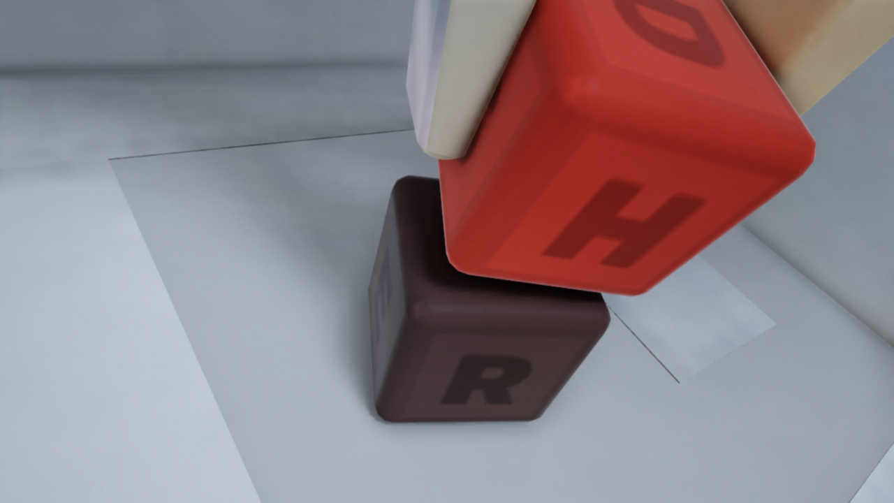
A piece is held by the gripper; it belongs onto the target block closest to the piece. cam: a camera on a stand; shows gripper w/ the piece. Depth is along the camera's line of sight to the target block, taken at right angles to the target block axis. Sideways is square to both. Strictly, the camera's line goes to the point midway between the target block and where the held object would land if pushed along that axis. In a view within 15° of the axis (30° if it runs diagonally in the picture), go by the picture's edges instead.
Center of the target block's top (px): [500, 237]
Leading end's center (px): [529, 204]
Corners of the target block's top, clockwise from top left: [399, 169], [557, 189], [617, 317], [418, 306]
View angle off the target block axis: 52 deg
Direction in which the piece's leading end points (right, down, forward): [-0.35, 0.55, 0.76]
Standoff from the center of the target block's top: 6 mm
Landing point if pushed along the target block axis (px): [516, 232]
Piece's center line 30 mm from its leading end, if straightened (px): [614, 26]
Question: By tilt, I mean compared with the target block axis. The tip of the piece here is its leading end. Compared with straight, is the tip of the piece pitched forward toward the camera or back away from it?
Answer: The tip is pitched back away from the camera.
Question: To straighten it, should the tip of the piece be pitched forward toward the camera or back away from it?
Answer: The tip should be pitched forward toward the camera.
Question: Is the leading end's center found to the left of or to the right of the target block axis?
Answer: Right
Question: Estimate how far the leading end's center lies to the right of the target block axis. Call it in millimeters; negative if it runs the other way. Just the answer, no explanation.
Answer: 2
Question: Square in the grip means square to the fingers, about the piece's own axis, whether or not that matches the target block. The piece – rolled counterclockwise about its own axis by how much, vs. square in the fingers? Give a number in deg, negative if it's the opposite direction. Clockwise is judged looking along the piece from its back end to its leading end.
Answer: -1
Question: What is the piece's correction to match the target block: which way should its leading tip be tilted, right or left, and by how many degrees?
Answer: Right, 9 degrees
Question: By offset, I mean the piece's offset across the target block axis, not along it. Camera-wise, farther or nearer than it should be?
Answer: Farther
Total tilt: 12 deg
